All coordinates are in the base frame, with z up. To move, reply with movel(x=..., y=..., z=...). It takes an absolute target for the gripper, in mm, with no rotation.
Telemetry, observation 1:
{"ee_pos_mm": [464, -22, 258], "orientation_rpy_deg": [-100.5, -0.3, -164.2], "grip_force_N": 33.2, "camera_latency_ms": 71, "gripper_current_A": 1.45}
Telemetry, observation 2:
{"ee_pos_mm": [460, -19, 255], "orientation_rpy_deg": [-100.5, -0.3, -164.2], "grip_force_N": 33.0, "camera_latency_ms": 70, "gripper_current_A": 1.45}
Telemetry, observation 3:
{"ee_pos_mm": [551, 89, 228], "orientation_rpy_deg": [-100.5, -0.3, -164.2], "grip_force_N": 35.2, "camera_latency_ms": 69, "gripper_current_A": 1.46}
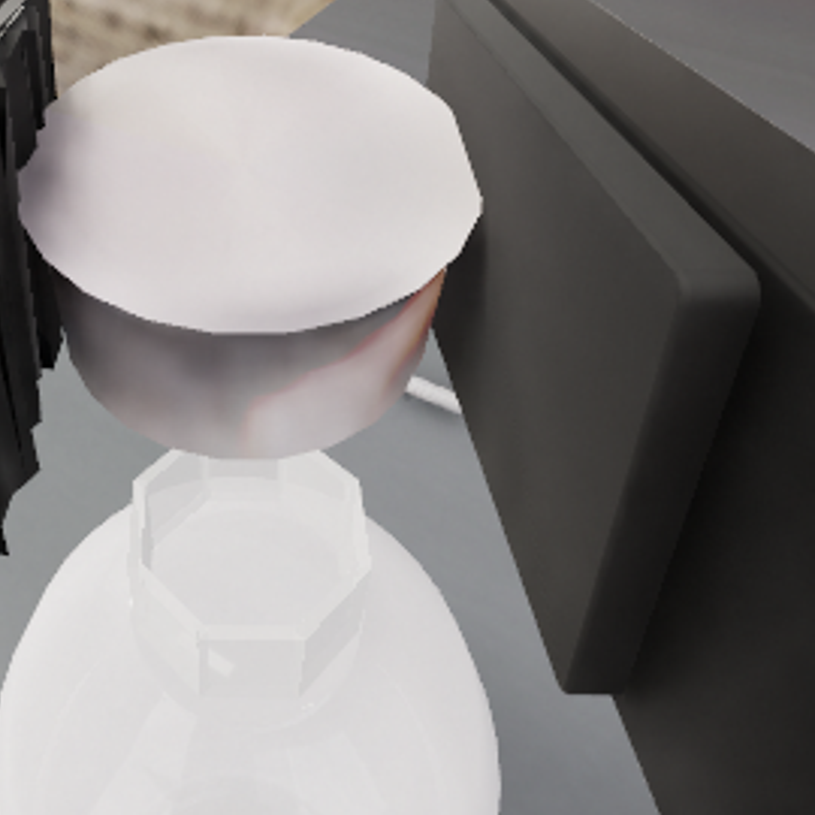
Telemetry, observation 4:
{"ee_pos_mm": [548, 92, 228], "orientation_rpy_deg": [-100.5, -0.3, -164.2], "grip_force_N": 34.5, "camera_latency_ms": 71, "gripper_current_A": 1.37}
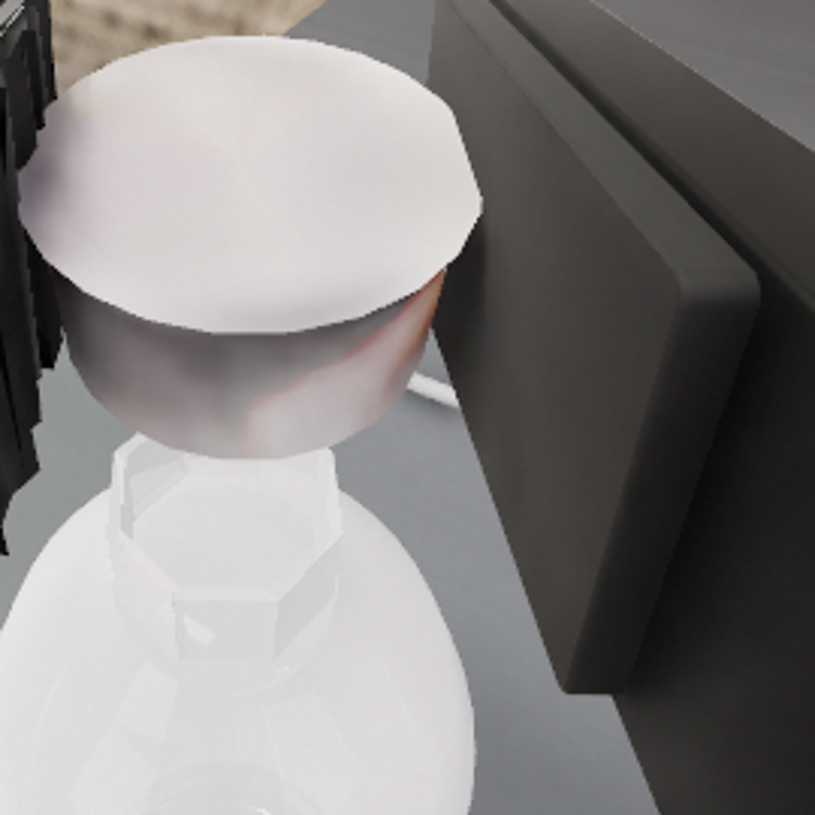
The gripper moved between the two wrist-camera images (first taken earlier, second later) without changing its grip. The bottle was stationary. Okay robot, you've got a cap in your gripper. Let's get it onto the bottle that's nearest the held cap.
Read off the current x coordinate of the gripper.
548
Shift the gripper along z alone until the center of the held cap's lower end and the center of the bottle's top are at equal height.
movel(x=548, y=92, z=200)
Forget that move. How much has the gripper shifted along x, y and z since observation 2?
[88, 111, -27]
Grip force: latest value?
34.5 N
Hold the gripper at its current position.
movel(x=548, y=92, z=228)
